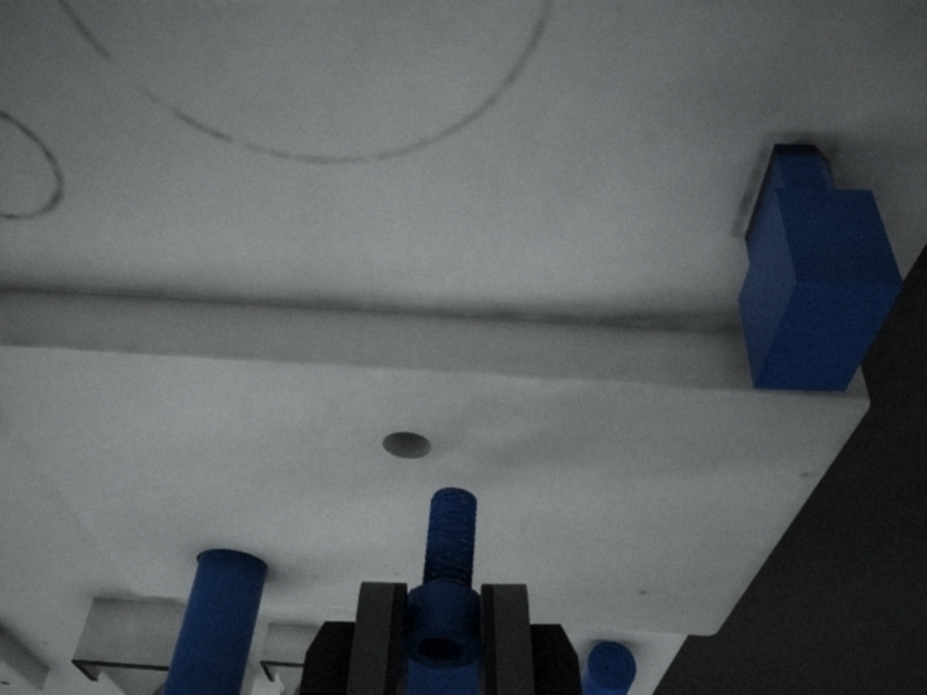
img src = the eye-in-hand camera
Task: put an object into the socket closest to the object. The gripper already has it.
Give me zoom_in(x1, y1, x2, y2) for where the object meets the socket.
zoom_in(290, 345, 640, 695)
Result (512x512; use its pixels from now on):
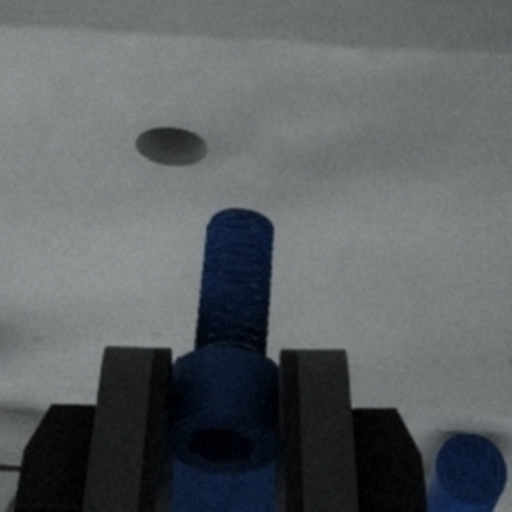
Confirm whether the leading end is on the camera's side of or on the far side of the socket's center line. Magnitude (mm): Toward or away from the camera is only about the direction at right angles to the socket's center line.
Far side, 1.5 mm
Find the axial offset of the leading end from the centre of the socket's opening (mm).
8.9 mm
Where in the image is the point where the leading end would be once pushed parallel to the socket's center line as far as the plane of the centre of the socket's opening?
(246, 162)
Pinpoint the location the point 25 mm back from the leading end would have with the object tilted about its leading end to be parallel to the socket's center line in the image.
(223, 430)
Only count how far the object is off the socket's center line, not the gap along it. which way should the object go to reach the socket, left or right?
left
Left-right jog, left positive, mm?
9.4 mm
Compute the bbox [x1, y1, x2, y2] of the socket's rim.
[136, 128, 207, 166]
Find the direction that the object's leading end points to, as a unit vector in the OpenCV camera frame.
[0.06, -0.67, 0.74]
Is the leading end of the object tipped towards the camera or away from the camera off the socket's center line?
Away
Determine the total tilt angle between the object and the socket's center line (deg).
10°
